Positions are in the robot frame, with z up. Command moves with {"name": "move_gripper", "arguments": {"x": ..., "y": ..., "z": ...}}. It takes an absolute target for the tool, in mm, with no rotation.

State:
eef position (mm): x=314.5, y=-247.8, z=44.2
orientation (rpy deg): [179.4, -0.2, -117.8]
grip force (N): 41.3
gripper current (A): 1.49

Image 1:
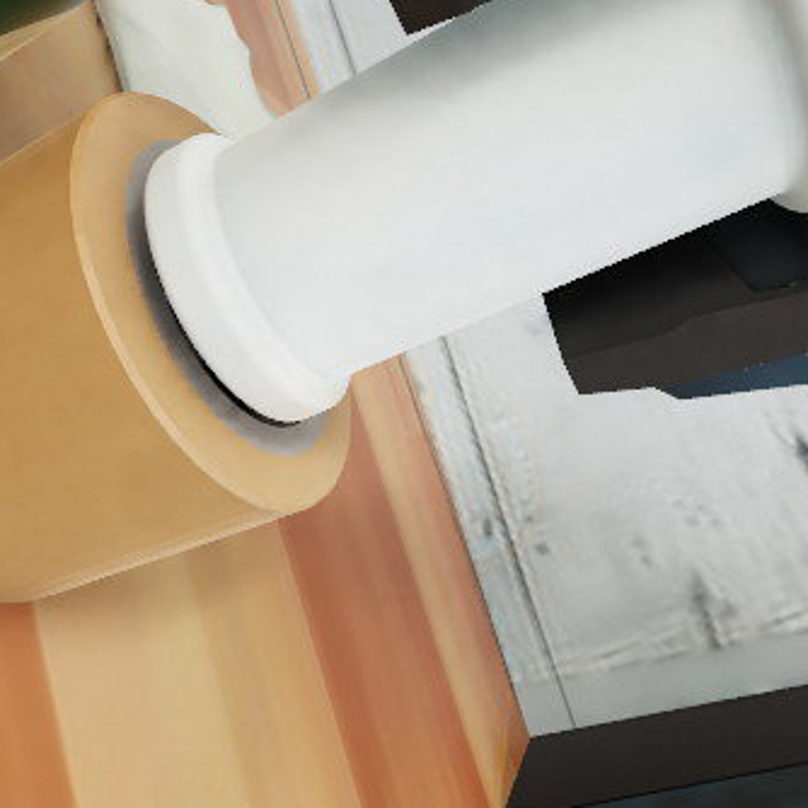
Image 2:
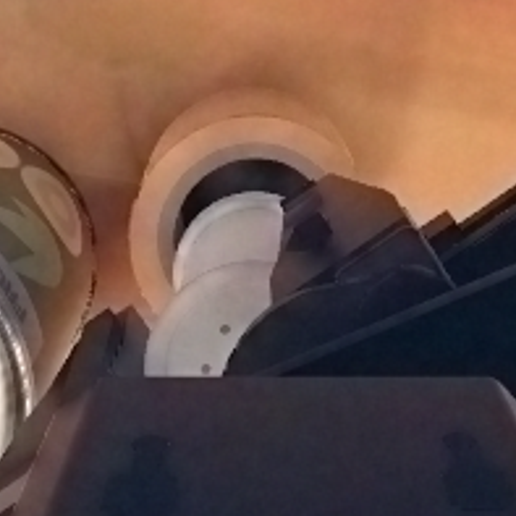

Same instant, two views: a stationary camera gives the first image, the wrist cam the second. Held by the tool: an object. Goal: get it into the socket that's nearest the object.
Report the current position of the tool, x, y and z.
x=314.5, y=-247.8, z=44.2

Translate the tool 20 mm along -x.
{"name": "move_gripper", "arguments": {"x": 294.5, "y": -247.8, "z": 44.2}}
